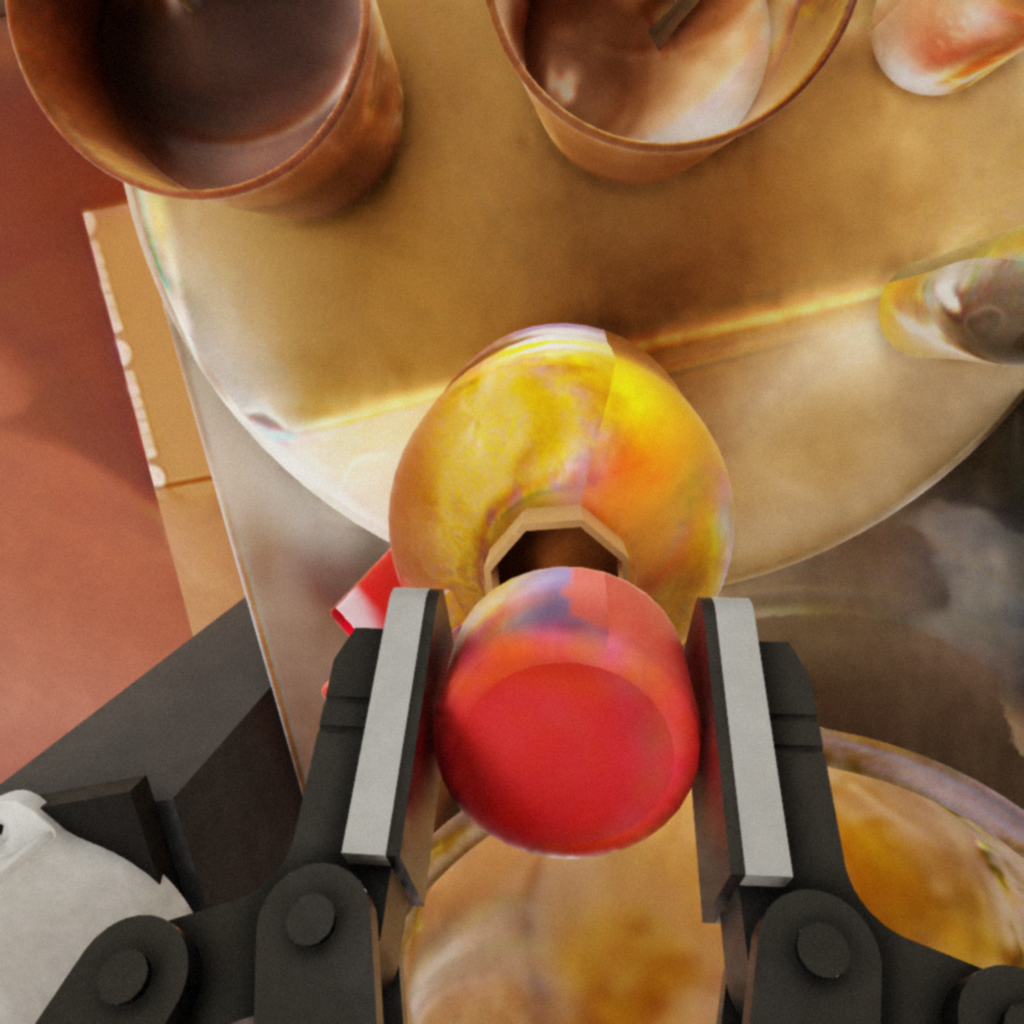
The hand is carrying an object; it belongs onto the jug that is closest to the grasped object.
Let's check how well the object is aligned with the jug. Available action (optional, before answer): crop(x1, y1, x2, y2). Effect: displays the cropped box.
crop(320, 400, 720, 800)
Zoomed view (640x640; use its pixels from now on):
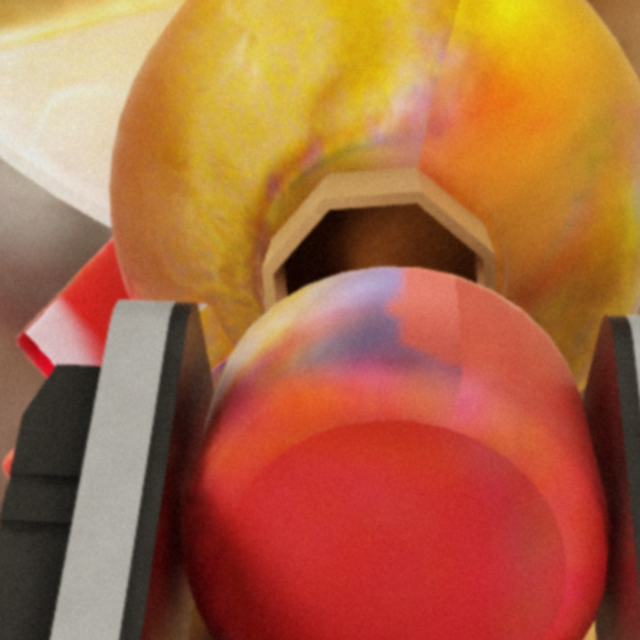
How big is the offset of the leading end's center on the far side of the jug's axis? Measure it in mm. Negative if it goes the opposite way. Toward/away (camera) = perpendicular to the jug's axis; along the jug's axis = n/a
2.4
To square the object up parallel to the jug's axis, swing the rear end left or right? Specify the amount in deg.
right, 1°
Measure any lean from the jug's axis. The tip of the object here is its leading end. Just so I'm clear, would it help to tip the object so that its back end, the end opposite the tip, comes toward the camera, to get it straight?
Yes
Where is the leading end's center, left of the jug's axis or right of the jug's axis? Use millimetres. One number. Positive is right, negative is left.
1.5
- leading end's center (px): [396, 432]
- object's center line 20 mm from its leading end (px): [394, 556]
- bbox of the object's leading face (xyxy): [213, 262, 584, 589]
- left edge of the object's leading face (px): [211, 430]
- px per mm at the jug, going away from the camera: 8.0
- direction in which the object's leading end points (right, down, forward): [0.07, -0.33, 0.94]
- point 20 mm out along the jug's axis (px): [381, 361]
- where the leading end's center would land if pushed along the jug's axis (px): [393, 328]
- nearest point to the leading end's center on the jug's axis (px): [380, 409]
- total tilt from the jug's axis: 9°
